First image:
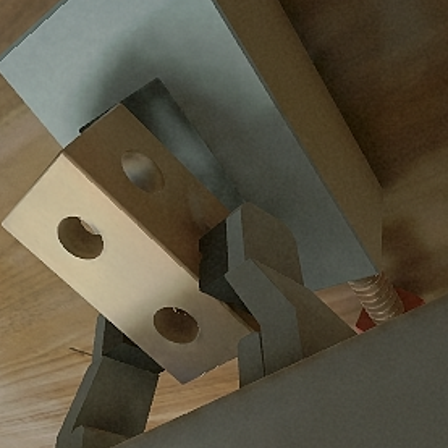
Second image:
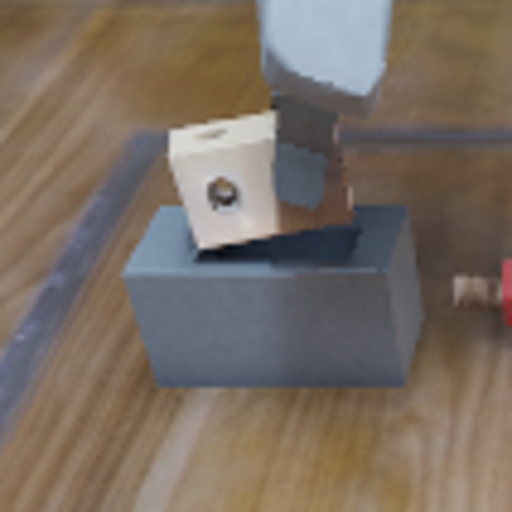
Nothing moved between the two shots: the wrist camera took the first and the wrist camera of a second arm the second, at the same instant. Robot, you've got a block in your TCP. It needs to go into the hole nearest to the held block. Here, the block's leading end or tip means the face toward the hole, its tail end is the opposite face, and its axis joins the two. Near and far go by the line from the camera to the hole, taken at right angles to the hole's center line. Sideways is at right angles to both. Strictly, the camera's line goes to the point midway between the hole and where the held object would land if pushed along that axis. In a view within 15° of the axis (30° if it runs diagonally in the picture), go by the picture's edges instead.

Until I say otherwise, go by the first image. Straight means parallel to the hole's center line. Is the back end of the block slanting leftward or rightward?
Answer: It slants leftward.
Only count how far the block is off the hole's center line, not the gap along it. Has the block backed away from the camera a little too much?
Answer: Yes
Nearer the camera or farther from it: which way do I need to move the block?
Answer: Nearer the camera.
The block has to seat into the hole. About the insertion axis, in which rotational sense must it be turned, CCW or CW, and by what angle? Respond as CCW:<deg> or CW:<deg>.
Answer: CW:12.9
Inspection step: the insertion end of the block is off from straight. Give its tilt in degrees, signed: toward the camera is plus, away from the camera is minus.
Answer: -4.4°
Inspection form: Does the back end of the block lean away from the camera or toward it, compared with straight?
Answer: The back end leans 4.4° toward the camera.
